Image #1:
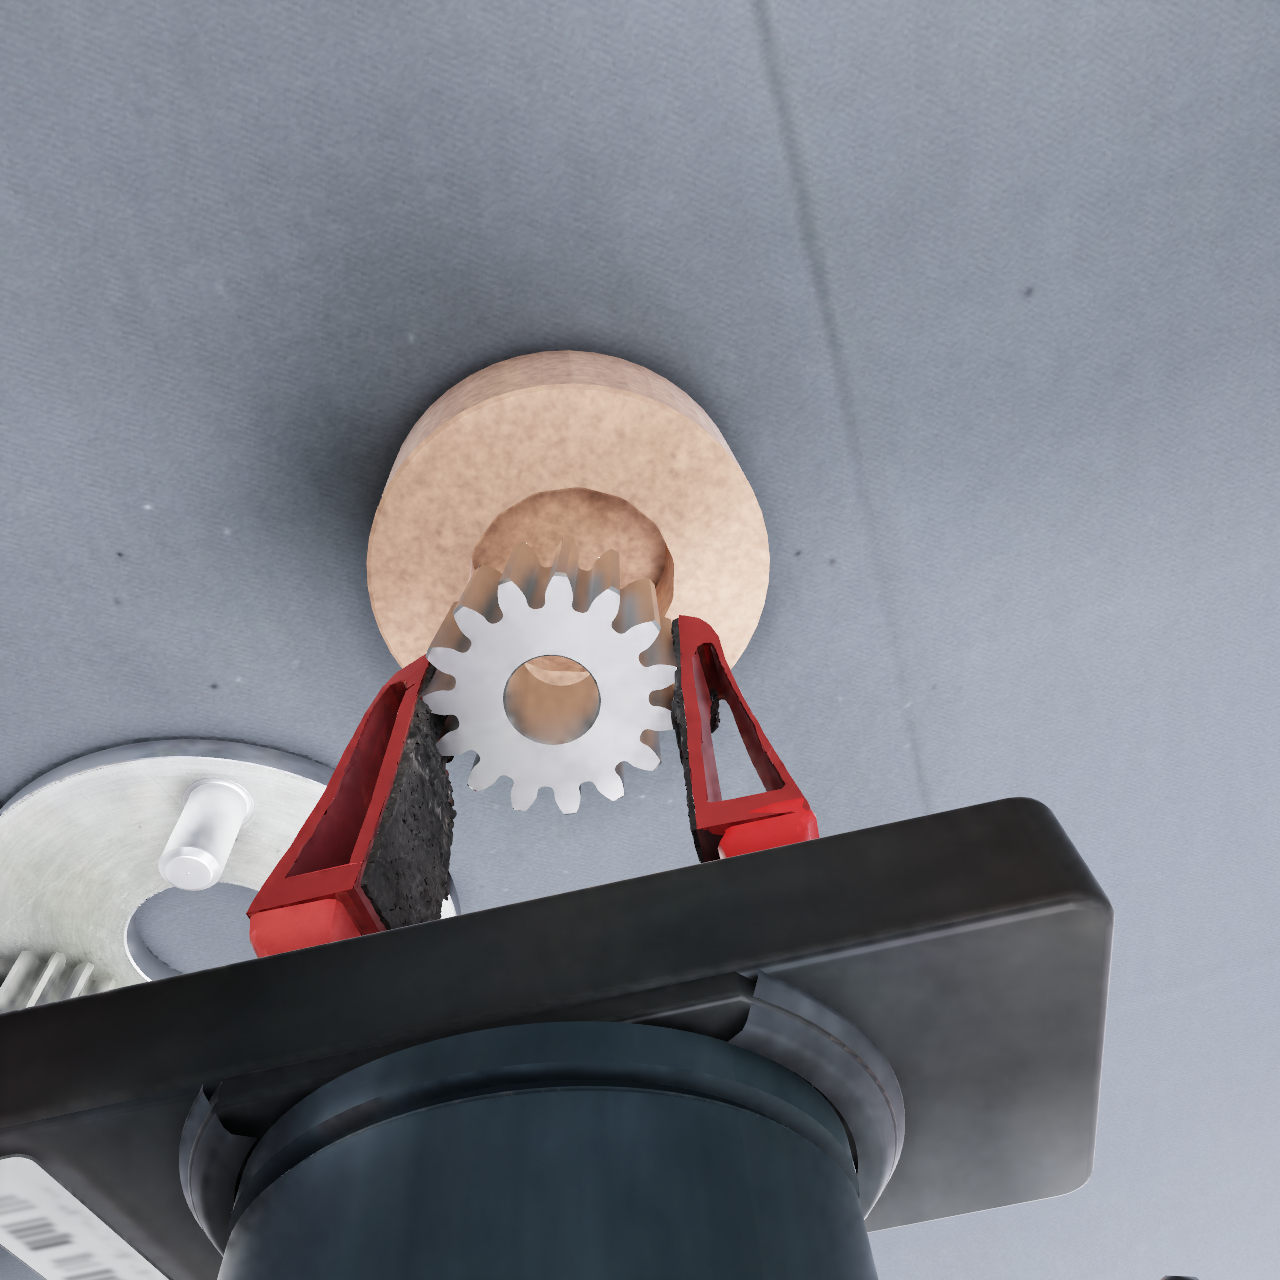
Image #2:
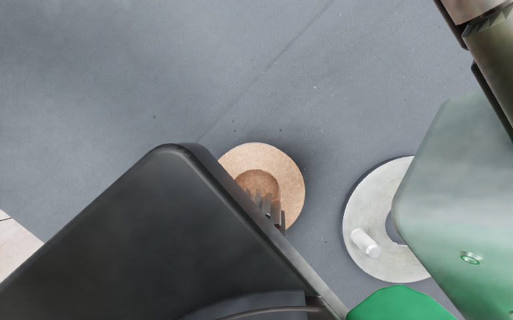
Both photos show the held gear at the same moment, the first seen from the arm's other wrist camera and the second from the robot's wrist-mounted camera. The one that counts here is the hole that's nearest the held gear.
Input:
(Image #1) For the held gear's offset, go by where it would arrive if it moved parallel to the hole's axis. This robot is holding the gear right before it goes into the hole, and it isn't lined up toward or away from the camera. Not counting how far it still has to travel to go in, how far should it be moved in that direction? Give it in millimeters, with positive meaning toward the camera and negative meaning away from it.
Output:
-2.9 mm
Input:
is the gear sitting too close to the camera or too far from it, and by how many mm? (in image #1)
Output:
too close to the camera, 2.9 mm
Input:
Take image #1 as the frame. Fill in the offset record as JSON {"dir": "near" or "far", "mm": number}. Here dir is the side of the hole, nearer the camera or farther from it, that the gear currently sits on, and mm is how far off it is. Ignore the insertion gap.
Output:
{"dir": "near", "mm": 2.9}
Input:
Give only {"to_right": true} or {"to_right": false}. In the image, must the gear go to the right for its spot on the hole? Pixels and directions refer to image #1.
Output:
{"to_right": true}
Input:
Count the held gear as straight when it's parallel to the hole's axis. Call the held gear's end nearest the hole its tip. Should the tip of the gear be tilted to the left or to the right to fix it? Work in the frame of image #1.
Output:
The tip should be tilted to the left.
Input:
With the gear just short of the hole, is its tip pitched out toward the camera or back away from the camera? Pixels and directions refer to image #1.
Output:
Back away from the camera
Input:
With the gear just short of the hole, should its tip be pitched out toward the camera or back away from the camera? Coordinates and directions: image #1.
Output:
Out toward the camera
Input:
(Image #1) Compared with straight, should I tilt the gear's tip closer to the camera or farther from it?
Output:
Closer to the camera.
